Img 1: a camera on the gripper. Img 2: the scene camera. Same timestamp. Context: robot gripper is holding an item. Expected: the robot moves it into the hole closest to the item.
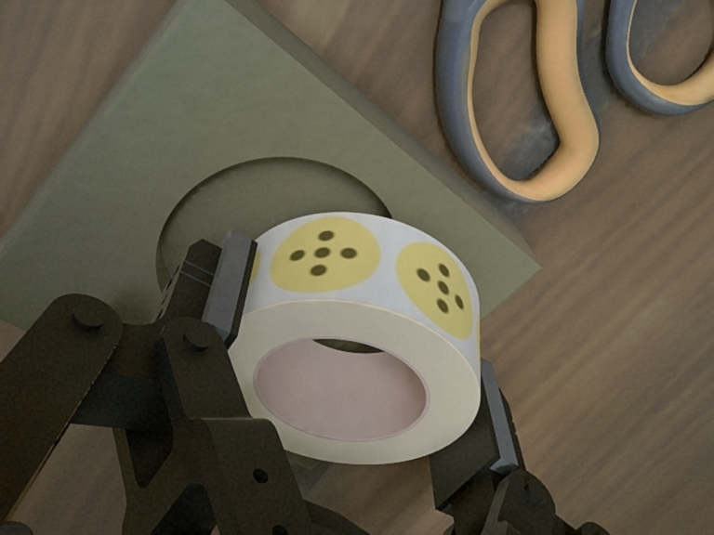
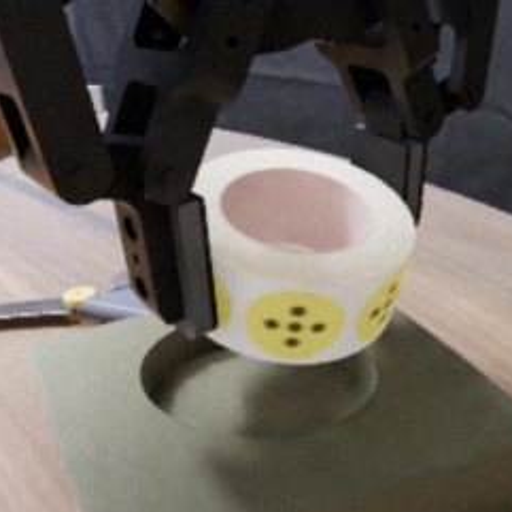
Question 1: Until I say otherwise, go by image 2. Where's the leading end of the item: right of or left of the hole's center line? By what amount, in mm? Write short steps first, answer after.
Leading end at [284, 283], hole at [258, 364]
Gap along the axis ≈ 18.0 mm
Pushed straight in, it lands at [283, 337]
Its miss has a component of 24.2 px right
Scale that way ≈ 3.41 px/mm
Offset = 24.2 / 3.41 = 7.1 mm
=> Right, 7.1 mm

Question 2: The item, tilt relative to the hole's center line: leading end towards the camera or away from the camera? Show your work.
If it were straight, the item would be seen about 66° from end-on
It's seen about 49° from end-on
Its tail end leans 66 - 49 = 17° towards the camera, so its leading end points away from the camera
=> Away

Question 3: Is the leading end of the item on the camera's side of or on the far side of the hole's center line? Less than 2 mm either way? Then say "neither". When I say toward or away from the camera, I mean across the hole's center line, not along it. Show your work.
Image 2: leading end at [284, 283], hole at [258, 364]
Image 1: leading end at [354, 305], hole at [281, 268]
Let g be the gap along the axis, d the offset away from image 2's camera, and s the offset to the right in image 2
s ≈ 7.1 mm
In image 2 it looks 23.8 mm out along the axis: 0.86 g + 0.52 d - 0.01 s = 23.8
In image 1 it looks 17.8 mm across the axis (right is positive): 0.94 d + 0.33 s = 17.8
Solving: g = 17.8 mm, d = 16.4 mm
=> Far side

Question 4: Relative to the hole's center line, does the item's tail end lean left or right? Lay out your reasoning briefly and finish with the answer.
Leading end at [284, 283]
20 mm back along its center line: [293, 228]
If it were straight, that would be at [286, 218]
The difference has a component of 6.6 px right
At about 3.72 px/mm, that's 6.6 / 3.72 = 1.8 mm
Its tail end leans asin(1.8 / 20) = 5° that way, so its leading end points left
=> Right
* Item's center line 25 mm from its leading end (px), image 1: [342, 384]
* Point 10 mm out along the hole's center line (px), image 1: [283, 289]
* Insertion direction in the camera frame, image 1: [-0.14, -0.55, 0.82]
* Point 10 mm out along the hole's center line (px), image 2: [258, 333]
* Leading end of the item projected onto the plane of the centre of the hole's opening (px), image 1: [346, 267]

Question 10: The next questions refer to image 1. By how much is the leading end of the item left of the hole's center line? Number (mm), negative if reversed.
-17.6
